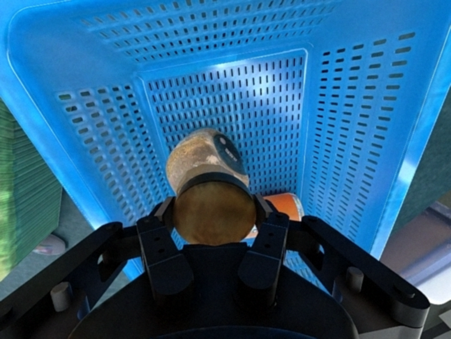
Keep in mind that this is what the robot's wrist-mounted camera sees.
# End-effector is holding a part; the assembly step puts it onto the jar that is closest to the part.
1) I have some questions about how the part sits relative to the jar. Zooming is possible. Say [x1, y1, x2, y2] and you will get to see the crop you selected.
[160, 130, 300, 270]
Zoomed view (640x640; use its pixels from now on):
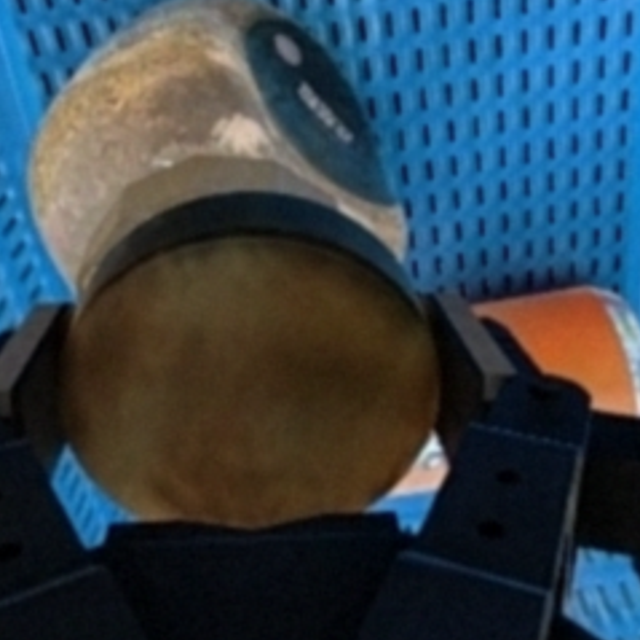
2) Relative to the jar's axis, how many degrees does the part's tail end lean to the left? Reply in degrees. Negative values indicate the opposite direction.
1
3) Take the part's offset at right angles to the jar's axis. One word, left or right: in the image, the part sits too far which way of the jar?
right
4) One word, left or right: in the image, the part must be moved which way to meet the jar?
left
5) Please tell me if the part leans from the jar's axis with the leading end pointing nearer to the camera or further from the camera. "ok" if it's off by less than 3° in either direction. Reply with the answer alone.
further
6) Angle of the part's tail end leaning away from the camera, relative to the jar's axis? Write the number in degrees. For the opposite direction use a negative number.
-5
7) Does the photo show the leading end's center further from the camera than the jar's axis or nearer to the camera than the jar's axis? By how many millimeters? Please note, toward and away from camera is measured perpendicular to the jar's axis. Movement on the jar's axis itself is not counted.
further, 1 mm
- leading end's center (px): (251, 346)
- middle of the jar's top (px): (224, 318)
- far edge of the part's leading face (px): (250, 480)
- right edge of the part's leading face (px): (421, 343)
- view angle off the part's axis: 35°
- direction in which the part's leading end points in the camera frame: [-0.06, -0.39, 0.92]
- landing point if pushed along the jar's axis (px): (250, 321)
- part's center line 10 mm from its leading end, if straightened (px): (252, 382)
